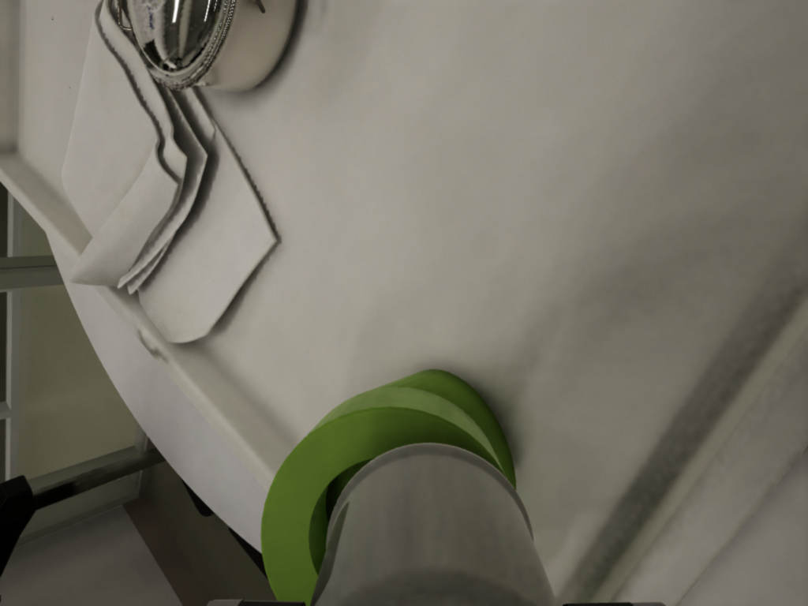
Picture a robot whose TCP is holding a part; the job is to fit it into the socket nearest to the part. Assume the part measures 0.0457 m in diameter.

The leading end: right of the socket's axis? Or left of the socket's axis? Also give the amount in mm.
Right, 9.9 mm
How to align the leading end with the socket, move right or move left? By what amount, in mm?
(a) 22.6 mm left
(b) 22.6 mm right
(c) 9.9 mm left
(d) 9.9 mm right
c
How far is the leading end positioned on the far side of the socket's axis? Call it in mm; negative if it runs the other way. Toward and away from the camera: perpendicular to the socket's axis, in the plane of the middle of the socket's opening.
-13.3
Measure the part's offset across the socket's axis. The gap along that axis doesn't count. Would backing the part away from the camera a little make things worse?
No
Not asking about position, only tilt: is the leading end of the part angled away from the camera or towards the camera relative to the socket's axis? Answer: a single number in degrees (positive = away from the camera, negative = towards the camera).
1
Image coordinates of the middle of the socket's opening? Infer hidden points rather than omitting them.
(389, 539)
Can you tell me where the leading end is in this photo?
(429, 544)
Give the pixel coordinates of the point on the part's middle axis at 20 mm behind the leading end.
(431, 593)
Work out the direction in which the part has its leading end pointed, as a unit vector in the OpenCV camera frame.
[0.03, 0.02, 1.00]
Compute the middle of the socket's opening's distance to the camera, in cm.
15.7 cm
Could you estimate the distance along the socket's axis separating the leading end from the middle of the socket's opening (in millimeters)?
29.5 mm
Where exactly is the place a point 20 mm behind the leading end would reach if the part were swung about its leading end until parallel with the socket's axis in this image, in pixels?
(429, 594)
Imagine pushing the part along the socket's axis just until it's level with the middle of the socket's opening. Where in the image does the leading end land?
(428, 495)
